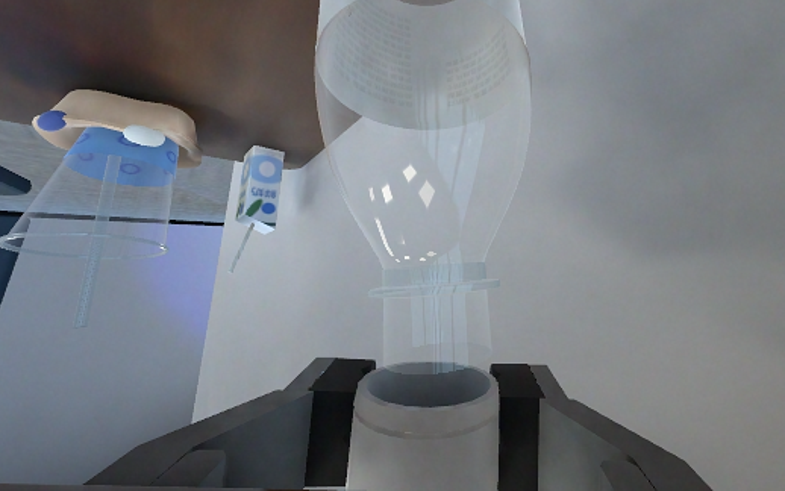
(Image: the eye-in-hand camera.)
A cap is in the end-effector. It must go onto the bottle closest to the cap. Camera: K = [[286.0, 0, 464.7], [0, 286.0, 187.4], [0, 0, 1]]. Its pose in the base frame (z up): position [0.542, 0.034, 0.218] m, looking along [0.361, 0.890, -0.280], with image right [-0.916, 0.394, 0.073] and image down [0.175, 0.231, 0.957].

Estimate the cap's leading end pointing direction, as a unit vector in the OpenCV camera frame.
[0.03, -0.96, 0.29]
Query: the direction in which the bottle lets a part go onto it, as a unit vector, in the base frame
[0.00, 0.00, -1.00]
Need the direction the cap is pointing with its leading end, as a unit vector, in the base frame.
[-0.09, 0.05, -0.99]
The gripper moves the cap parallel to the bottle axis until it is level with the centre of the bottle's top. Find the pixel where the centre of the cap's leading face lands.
(426,294)
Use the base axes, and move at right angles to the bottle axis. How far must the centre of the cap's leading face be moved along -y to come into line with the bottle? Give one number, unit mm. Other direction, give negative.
-5
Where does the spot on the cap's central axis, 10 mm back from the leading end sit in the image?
(426,433)
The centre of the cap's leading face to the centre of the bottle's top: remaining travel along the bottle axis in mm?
18 mm
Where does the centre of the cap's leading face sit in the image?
(429,380)
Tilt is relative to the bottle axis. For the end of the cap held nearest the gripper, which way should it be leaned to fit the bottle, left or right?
right
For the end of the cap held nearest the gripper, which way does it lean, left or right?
left
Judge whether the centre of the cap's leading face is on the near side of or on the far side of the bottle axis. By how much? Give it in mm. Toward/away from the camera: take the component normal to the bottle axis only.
Unclear from this view: probably between 15 mm to the near side and 10 mm to the far side. I'd look again from closer, or from another side.
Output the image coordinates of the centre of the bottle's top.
(436,292)
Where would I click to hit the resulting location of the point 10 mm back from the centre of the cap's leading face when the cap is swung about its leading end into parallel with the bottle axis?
(431,433)
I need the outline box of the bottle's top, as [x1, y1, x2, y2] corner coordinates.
[368, 286, 499, 300]
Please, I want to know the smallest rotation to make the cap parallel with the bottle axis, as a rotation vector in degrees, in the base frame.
[-3, -5, 0]
